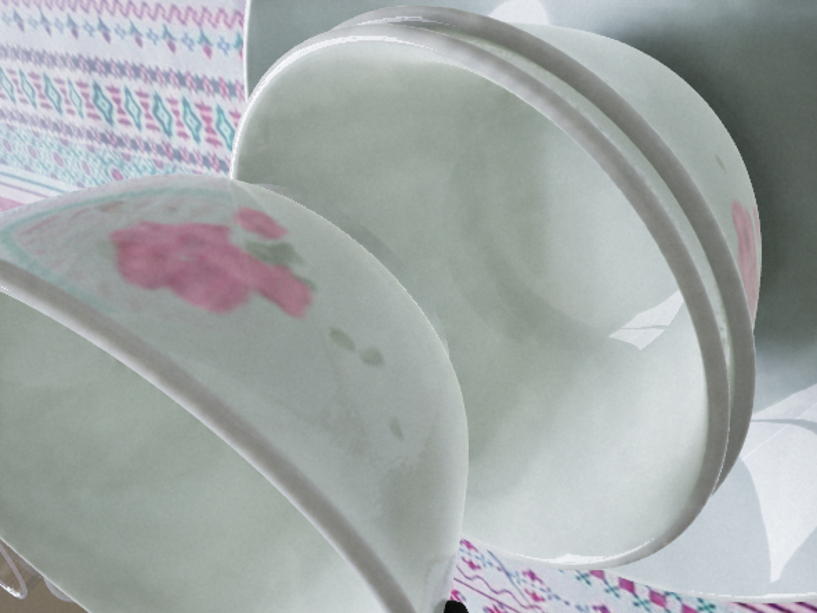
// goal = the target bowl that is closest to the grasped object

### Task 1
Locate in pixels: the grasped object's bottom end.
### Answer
(318, 311)
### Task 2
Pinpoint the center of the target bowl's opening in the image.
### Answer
(436, 333)
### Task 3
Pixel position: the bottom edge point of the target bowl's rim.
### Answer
(606, 553)
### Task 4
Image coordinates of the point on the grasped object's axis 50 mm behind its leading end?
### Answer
(138, 519)
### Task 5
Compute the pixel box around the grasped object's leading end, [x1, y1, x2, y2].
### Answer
[197, 183, 449, 418]
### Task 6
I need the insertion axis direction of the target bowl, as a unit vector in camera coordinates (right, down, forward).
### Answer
[0.64, -0.55, 0.54]
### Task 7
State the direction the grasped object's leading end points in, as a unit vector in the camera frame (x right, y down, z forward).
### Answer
[0.50, -0.68, 0.53]
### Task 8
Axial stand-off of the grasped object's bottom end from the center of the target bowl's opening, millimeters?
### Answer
11.3 mm
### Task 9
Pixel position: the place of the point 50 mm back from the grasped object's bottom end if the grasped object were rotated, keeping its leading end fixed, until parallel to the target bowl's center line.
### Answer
(93, 476)
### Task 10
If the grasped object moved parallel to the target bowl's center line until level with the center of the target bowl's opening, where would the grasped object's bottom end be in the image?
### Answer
(359, 281)
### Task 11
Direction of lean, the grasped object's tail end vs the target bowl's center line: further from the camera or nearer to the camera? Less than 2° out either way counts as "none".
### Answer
none
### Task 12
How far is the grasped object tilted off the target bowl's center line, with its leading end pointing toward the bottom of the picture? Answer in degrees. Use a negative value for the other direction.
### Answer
-11
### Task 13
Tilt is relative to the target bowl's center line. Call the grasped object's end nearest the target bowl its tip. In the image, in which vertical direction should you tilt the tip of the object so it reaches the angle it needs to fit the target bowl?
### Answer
Down
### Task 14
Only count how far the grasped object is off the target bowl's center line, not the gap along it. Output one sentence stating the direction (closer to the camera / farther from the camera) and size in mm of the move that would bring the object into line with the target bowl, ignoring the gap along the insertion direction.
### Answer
Move it 9.0 mm closer to the camera.
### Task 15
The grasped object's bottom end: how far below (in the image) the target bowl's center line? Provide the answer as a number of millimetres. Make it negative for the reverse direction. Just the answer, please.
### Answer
-16.1
